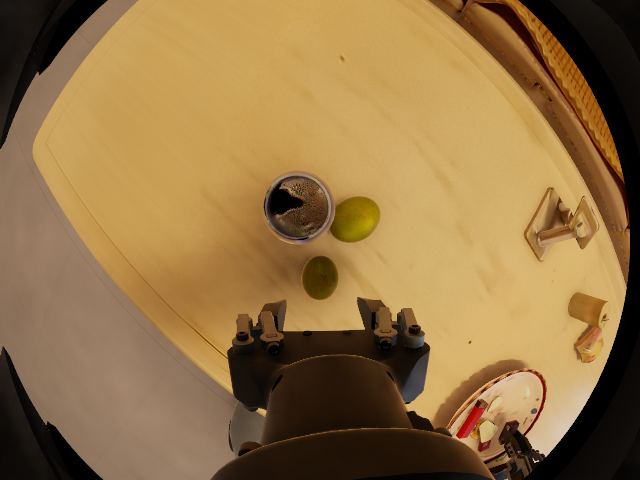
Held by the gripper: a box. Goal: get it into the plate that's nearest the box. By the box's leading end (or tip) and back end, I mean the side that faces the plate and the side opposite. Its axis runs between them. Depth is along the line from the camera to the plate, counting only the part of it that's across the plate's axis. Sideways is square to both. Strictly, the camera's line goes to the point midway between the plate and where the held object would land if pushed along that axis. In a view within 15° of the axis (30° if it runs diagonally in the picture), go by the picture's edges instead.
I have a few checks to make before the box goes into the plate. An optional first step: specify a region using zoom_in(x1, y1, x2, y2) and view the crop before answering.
zoom_in(380, 250, 610, 480)
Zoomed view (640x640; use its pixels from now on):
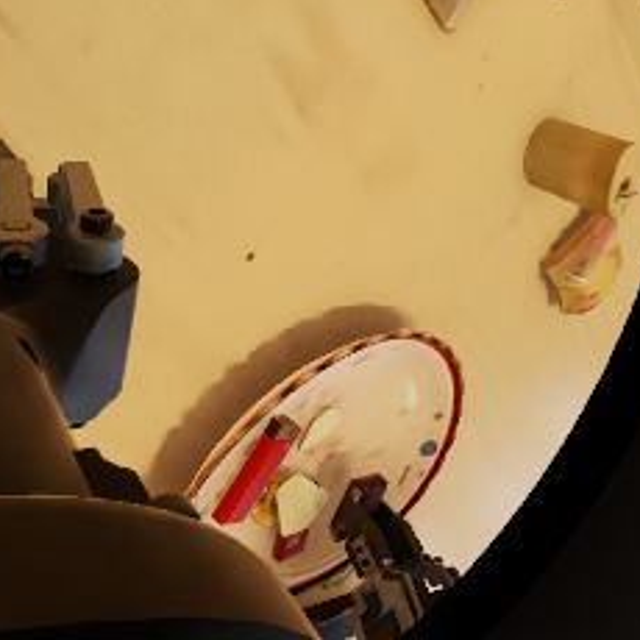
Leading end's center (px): (354, 501)
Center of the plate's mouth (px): (328, 487)
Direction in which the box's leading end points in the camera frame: [-0.02, -0.09, 1.00]
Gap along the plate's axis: 4.9 mm
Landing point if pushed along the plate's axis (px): (350, 497)

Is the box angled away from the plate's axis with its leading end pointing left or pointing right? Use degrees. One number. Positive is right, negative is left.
0.5

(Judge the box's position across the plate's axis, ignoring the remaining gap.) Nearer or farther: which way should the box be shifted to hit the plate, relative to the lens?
Nearer

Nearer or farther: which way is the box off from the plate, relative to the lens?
Farther
